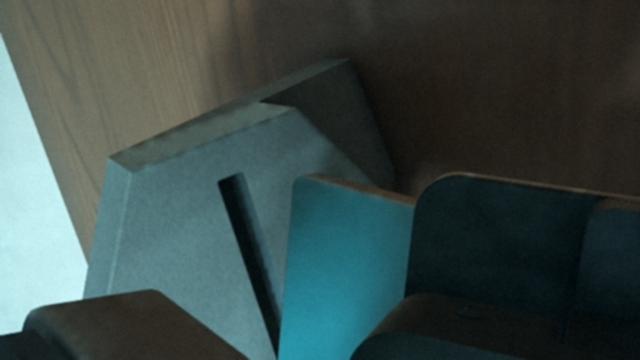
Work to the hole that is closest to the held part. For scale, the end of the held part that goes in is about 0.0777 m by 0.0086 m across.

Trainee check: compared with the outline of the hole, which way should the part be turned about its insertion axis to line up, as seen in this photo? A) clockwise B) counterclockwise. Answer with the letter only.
B
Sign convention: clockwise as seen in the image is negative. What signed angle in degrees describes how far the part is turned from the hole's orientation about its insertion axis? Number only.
-21.2
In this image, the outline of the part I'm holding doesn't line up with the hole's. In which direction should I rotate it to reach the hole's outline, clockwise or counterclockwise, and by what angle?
Counterclockwise, 21.2°.
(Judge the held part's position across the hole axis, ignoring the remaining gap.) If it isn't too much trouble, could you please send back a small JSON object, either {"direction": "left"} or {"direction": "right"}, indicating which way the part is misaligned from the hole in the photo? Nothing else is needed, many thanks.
{"direction": "left"}
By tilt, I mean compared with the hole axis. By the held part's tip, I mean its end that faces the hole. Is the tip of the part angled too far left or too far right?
Too far left
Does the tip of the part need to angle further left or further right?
Further right
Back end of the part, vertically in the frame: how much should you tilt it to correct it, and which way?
4.2°, up
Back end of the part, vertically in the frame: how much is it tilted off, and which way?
4.2°, down
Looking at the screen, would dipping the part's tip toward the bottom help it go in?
Yes
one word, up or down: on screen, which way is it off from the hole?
up
